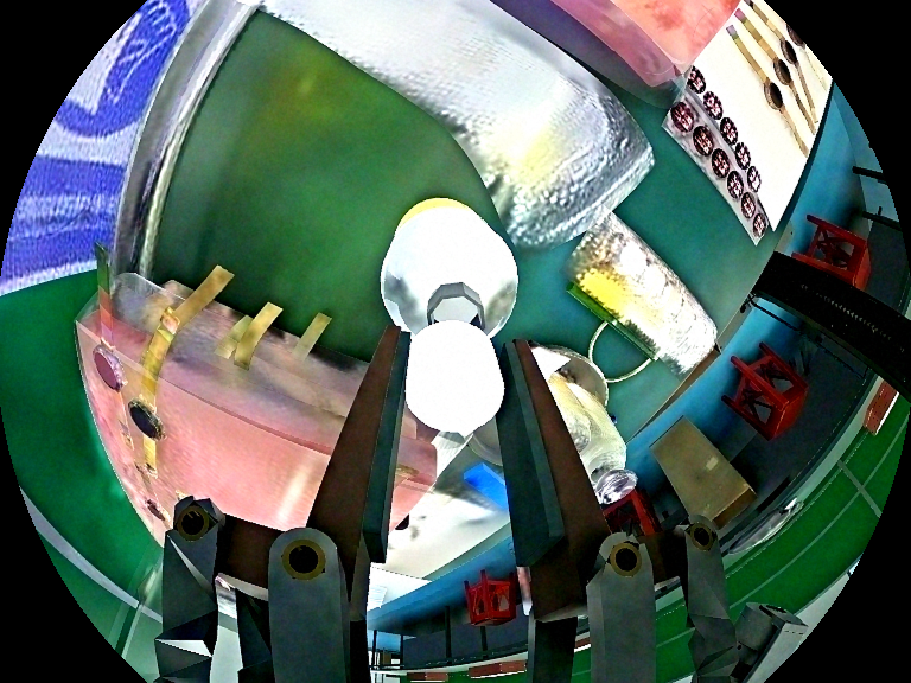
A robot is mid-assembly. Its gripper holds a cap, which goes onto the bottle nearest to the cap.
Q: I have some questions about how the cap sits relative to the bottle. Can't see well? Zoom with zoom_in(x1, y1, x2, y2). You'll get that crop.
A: zoom_in(370, 270, 520, 420)
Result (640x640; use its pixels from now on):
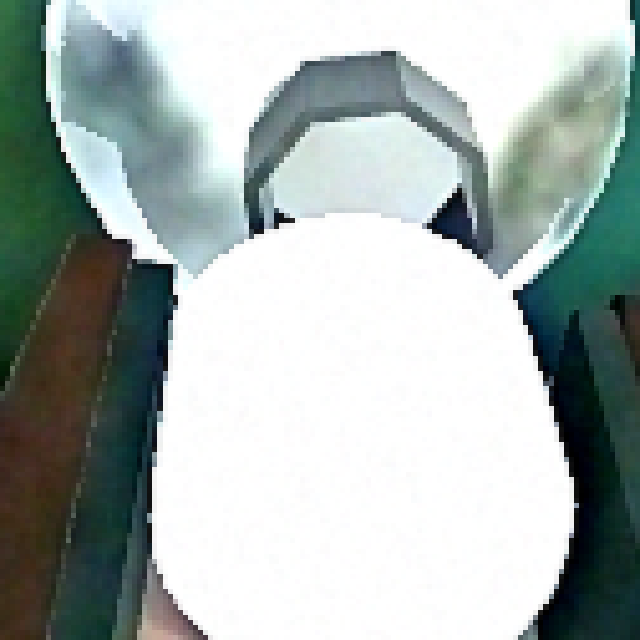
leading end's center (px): (346, 380)
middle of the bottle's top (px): (368, 217)
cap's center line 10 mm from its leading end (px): (350, 465)
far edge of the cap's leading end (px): (360, 520)
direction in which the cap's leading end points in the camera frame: [-0.04, -0.54, 0.84]
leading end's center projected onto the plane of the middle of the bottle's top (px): (338, 243)
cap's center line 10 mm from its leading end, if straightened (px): (351, 454)

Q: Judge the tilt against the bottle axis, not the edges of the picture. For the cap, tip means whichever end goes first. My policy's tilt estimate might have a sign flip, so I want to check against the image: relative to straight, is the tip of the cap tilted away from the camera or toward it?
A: The tip is tilted toward the camera.

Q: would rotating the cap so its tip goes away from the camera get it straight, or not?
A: yes

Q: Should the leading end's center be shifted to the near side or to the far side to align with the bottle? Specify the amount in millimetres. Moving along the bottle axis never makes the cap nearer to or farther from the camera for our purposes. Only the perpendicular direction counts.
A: 2.3 mm to the near side

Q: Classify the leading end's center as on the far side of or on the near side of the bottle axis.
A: far side

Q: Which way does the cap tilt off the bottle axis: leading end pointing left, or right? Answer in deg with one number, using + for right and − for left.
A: 1
